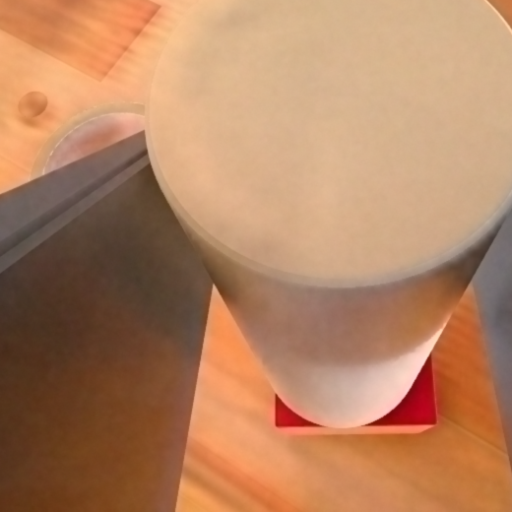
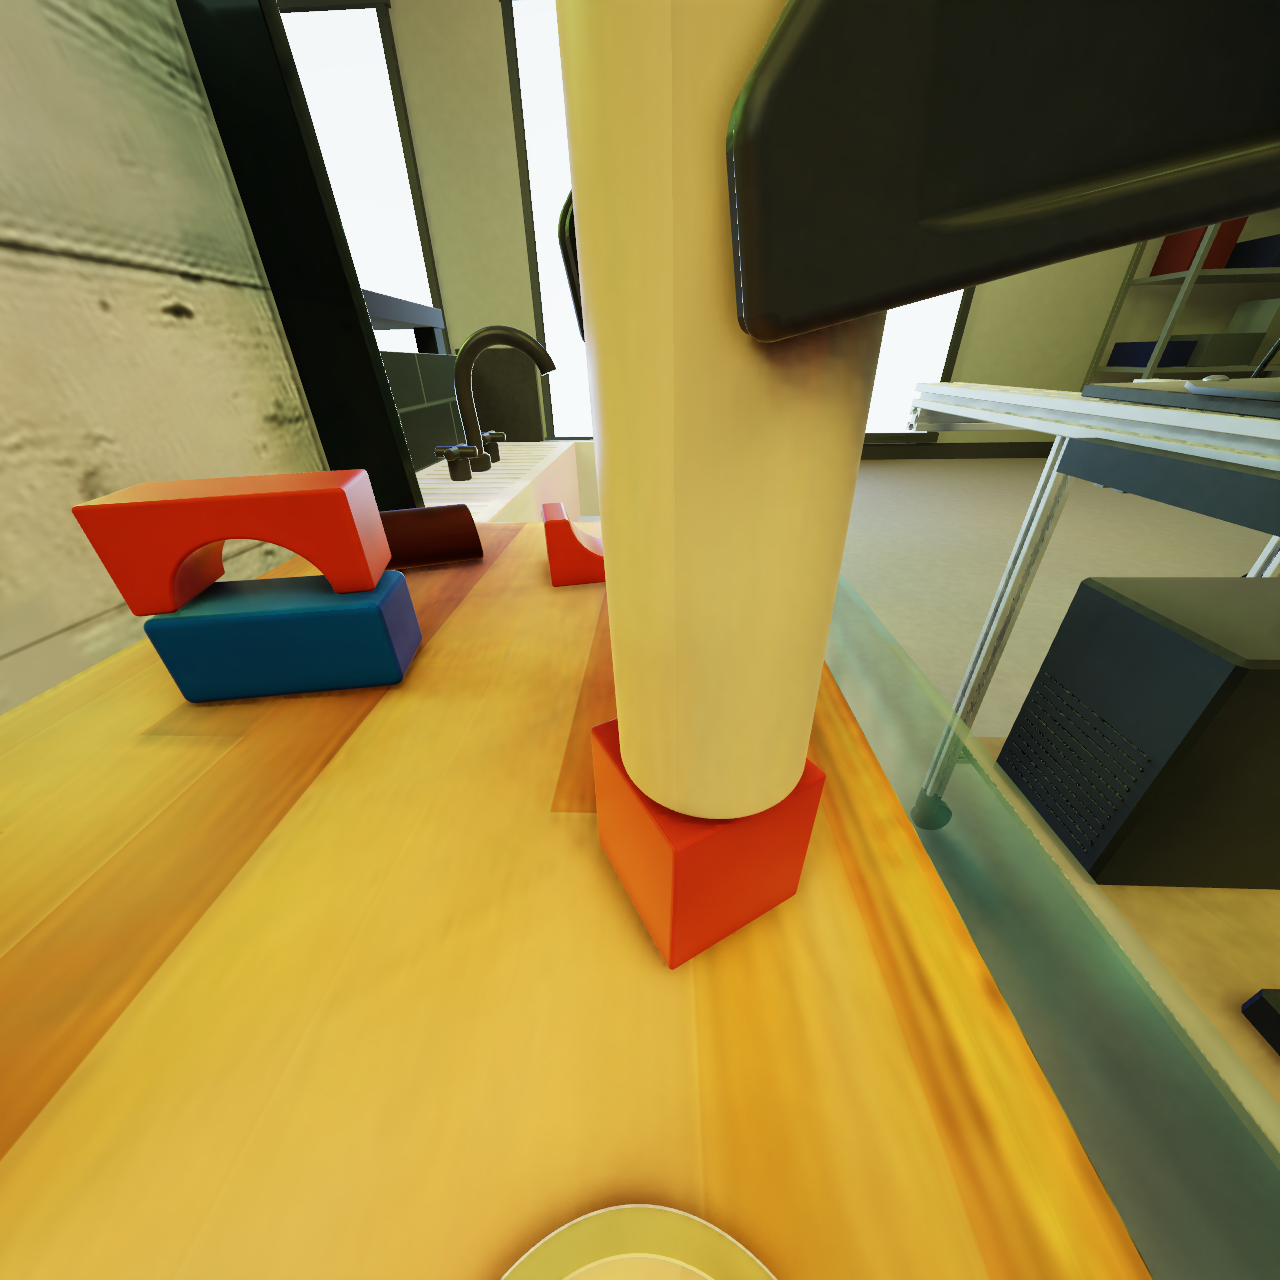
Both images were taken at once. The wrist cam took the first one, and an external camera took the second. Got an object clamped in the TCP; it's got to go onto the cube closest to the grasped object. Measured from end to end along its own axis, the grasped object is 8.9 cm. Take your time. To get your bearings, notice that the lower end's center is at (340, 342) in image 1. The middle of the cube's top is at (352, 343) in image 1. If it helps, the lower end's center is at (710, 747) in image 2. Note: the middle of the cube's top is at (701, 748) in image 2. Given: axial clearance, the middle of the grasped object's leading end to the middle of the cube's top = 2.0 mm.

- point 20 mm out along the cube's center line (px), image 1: (355, 321)
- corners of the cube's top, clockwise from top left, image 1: (275, 269), (425, 266), (439, 426), (273, 428)
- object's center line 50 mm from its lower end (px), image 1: (339, 257)
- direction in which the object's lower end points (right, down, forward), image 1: [0.04, 0.48, 0.88]
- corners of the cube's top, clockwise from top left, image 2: (588, 726), (718, 680), (830, 773), (675, 851)
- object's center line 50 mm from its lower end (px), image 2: (725, 402)
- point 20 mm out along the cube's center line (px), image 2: (707, 644)
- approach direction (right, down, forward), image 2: [0.02, 0.86, 0.50]
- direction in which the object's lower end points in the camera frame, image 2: [0.04, 0.86, 0.52]
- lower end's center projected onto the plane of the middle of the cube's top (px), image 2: (709, 756)
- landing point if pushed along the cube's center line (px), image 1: (340, 344)
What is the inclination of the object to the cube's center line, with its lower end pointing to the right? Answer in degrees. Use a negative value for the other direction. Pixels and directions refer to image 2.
1
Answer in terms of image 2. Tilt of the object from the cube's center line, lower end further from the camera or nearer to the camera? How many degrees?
further, 1°
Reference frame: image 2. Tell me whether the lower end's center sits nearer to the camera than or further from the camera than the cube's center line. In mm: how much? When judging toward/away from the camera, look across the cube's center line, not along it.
nearer, 2 mm
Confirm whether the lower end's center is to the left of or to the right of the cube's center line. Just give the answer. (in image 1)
left
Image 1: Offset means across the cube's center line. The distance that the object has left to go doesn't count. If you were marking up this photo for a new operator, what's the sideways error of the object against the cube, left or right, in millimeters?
Left, 2 mm
